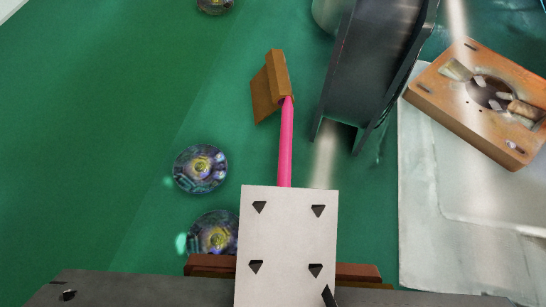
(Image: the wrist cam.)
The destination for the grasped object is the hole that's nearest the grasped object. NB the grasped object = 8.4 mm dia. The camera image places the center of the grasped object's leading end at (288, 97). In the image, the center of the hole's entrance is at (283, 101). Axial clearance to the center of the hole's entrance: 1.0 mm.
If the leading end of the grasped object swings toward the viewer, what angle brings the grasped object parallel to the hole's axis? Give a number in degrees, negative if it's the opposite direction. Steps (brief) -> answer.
Leading end at (288, 97)
50 mm back along its center line: (285, 152)
If it were straight, that would be at (299, 156)
The difference has a component of 4.6 px toward the viewer
At about 0.73 px/mm, that's 4.6 / 0.73 = 6.3 mm
Its tail end leans asin(6.3 / 50) = 7° that way, so its leading end points away from the viewer
Answer: +7

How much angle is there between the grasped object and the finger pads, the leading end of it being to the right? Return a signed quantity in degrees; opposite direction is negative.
+1

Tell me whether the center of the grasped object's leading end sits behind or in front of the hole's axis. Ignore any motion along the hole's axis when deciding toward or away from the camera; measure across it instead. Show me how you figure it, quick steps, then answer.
Leading end at (288, 97), hole at (283, 101)
Gap along the axis ≈ 1.0 mm
Pushed straight in, it lands at (287, 96)
Its miss has a component of 4.3 px toward the viewer
Scale that way ≈ 0.86 px/mm
Offset = 4.3 / 0.86 = 5.0 mm
Answer: in front
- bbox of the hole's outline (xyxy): [277, 97, 289, 105]
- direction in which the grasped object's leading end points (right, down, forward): [0.07, -0.82, 0.57]
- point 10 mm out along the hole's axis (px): (285, 112)
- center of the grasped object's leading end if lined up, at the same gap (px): (283, 103)
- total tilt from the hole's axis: 12°
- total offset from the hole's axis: 6.4 mm
